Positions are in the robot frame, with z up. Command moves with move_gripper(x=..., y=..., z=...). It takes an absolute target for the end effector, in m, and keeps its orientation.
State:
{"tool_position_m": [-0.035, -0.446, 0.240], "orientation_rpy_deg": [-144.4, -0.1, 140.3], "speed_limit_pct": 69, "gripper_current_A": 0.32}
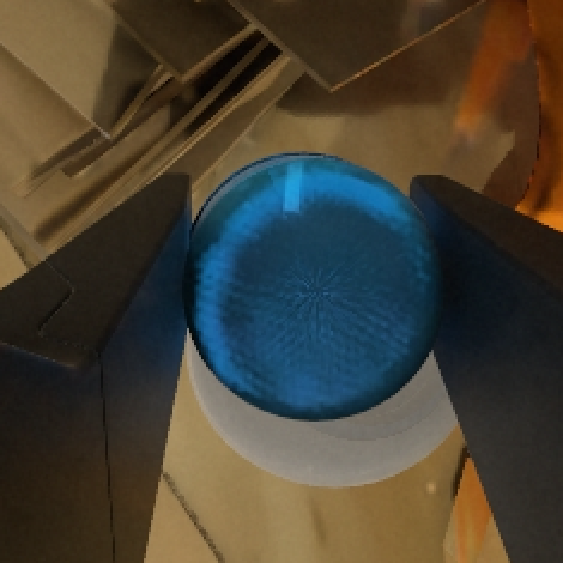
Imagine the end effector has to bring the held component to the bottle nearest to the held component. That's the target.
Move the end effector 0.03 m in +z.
move_gripper(x=-0.035, y=-0.446, z=0.270)
